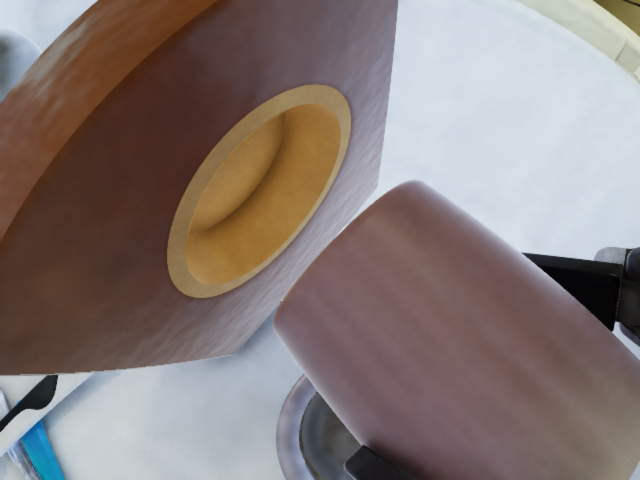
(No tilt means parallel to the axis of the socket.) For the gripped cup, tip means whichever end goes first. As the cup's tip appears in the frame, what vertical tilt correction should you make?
Tip tilted down
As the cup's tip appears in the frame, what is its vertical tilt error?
Tip tilted up
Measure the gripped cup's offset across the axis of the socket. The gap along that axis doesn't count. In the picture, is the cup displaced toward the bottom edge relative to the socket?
No
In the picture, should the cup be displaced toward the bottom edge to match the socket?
Yes
